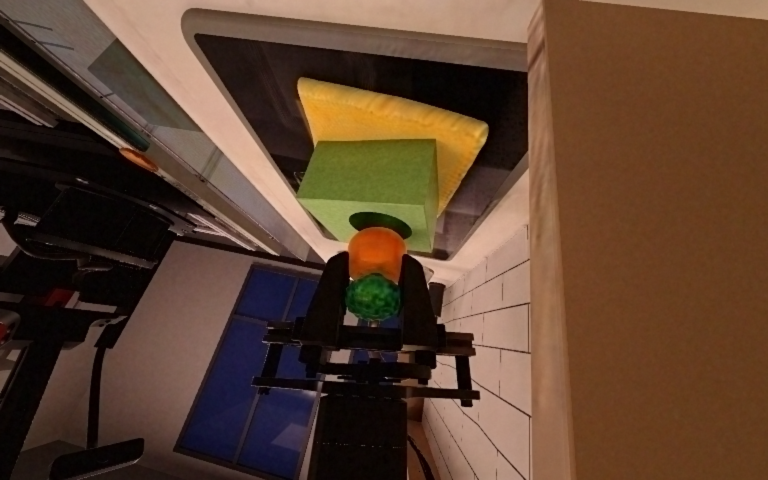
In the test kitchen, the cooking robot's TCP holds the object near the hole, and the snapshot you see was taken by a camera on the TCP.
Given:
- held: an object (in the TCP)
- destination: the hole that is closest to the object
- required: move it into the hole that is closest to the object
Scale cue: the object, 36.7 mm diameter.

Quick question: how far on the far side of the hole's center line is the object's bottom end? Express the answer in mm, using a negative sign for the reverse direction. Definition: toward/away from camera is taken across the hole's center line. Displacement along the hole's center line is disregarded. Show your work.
Leading end at (377, 243), hole at (380, 227)
Gap along the axis ≈ 8.2 mm
Pushed straight in, it lands at (380, 232)
Its miss has a component of 4.3 px farther from the camera
Scale that way ≈ 0.6 px/mm
Offset = 4.3 / 0.6 = 7.2 mm
Answer: 7.2
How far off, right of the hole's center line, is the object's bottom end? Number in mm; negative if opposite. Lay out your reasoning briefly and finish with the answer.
Leading end at (377, 243), hole at (380, 227)
Gap along the axis ≈ 8.2 mm
Pushed straight in, it lands at (380, 232)
Its miss has a component of 1.3 px right
Scale that way ≈ 1.56 px/mm
Offset = 1.3 / 1.56 = 0.8 mm
Answer: 0.8
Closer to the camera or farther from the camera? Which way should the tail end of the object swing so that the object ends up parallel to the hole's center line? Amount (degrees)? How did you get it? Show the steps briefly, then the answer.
If it were straight, the object would be seen about 71° from end-on
It's seen about 50° from end-on
Its tail end leans 71 - 50 = 21° closer to the camera, so its leading end points farther from the camera
Answer: 21 degrees farther
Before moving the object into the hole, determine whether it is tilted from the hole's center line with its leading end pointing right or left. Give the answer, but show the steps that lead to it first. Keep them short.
Leading end at (377, 243)
30 mm back along its center line: (375, 284)
If it were straight, that would be at (367, 289)
The difference has a component of 6.5 px right
At about 1.72 px/mm, that's 6.5 / 1.72 = 3.8 mm
Its tail end leans asin(3.8 / 30) = 7° that way, so its leading end points left
Answer: left
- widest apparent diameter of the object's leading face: 52 px
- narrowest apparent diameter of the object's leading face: 33 px
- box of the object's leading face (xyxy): [351, 225, 403, 259]
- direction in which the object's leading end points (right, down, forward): [0.03, -0.76, 0.65]
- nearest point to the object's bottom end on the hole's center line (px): (377, 239)
